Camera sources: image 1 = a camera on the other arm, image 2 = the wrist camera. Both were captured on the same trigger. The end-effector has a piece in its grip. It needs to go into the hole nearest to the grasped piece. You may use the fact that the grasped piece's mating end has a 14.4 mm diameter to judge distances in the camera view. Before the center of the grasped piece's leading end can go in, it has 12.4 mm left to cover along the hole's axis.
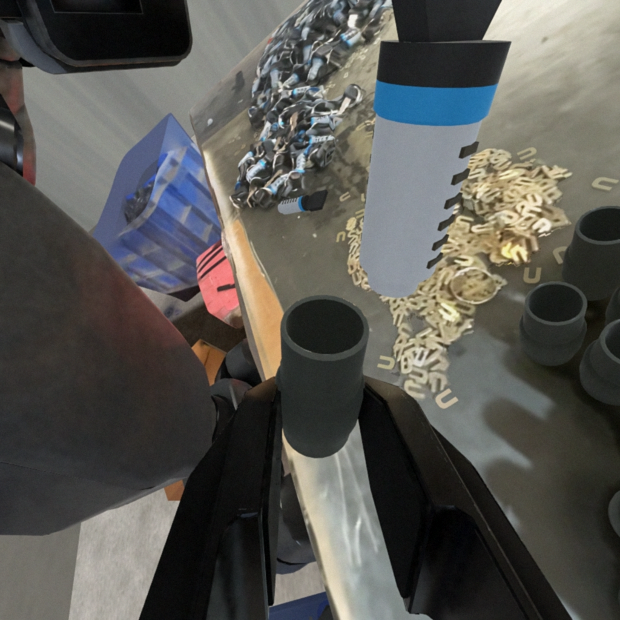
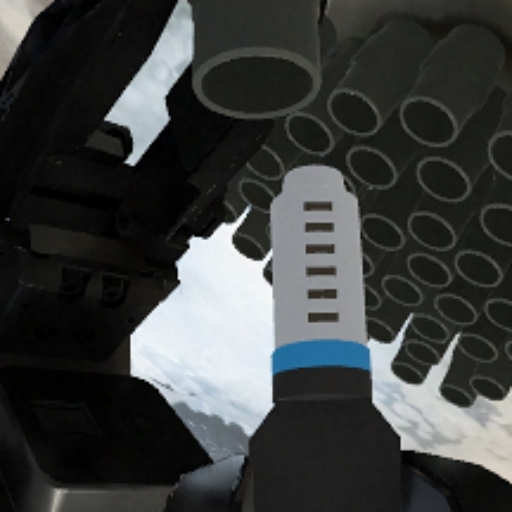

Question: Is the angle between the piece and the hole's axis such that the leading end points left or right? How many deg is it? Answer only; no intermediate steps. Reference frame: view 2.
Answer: 0 degrees
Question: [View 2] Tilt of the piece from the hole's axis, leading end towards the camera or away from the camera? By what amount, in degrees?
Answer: 1 degree away
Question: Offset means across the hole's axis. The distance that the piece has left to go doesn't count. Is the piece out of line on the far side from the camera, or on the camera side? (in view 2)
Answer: On the far side from the camera, 10.0 mm.
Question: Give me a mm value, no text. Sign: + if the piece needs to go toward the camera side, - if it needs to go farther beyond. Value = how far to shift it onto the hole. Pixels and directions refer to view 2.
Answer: 10.0
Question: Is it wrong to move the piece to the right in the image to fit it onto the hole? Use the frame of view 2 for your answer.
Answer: Yes
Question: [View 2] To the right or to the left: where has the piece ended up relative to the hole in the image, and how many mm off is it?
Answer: To the right, 8.7 mm
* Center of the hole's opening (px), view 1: [325, 322]
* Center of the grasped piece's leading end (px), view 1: [391, 282]
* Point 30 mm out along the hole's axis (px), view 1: [333, 197]
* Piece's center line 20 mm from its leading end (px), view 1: [412, 184]
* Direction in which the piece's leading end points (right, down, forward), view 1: [0.00, 0.75, 0.67]
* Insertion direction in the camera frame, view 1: [-0.02, 0.74, 0.67]
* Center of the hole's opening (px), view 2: [256, 88]
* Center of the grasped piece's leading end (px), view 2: [313, 179]
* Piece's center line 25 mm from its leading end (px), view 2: [319, 320]
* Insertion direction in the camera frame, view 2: [-0.03, -0.99, 0.14]
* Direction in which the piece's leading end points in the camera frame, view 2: [-0.02, -0.99, 0.16]
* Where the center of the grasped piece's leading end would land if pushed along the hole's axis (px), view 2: [309, 117]
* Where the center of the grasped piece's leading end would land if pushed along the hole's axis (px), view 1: [381, 324]
